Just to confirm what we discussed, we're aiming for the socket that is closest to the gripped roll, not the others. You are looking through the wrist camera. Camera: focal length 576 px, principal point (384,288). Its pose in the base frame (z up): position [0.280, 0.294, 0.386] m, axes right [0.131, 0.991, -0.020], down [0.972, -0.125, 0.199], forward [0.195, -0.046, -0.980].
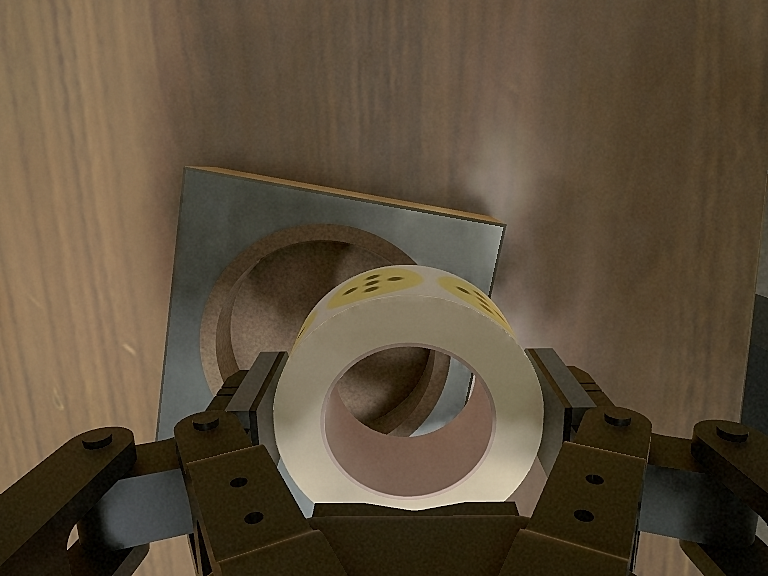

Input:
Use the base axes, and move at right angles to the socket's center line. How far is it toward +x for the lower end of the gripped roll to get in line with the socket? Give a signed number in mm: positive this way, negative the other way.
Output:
-5
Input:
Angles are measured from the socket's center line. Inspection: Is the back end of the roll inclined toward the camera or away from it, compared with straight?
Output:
The back end is inclined 5° away from the camera.
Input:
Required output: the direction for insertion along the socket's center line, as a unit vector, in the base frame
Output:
[0.00, 0.00, -1.00]
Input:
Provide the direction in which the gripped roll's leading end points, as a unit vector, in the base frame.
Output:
[-0.08, 0.00, -1.00]
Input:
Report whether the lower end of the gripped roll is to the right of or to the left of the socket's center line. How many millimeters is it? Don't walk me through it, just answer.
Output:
right, 24 mm
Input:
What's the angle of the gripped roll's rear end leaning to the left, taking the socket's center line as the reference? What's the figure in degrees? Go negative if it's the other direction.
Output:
-1
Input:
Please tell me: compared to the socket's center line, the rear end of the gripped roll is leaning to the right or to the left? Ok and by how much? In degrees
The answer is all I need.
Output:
right, 1°
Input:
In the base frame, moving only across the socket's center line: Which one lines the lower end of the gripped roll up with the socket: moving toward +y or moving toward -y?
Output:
-y
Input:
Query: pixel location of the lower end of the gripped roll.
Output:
(405,374)
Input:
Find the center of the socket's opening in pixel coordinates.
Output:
(325,349)
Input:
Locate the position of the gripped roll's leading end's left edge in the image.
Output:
(292,356)
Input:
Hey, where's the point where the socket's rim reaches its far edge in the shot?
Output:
(309,449)
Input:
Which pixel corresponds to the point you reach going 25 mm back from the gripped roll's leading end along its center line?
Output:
(407,419)
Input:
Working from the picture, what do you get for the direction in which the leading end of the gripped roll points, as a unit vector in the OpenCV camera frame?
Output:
[0.01, -0.28, 0.96]
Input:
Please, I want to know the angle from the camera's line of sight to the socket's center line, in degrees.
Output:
19°
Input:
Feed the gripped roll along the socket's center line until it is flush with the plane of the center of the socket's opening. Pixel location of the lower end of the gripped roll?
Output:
(404,354)
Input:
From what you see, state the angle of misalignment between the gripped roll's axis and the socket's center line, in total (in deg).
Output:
5°
